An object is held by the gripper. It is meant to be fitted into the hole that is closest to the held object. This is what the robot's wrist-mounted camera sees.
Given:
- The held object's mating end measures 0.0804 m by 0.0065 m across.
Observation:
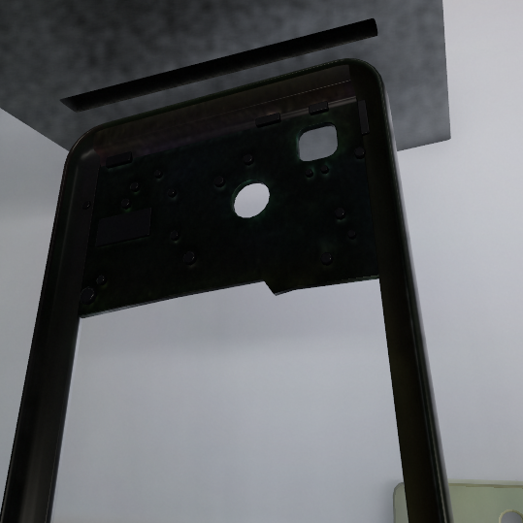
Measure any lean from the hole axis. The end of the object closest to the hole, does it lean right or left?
It leans right.
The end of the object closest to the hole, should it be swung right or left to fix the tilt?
It should be swung left.
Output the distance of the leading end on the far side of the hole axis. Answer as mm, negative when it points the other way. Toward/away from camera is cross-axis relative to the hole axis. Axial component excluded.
-0.1
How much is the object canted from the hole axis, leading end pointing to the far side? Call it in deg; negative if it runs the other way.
+7
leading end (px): (219, 99)
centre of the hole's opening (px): (215, 68)
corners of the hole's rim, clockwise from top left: (58, 99), (374, 17), (379, 35), (75, 112)
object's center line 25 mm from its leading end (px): (216, 190)
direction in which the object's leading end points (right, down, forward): [-0.07, -0.85, 0.52]
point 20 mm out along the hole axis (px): (222, 140)
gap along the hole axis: 9.0 mm
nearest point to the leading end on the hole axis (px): (218, 99)
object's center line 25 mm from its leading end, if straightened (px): (227, 195)
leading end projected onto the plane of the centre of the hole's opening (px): (216, 67)
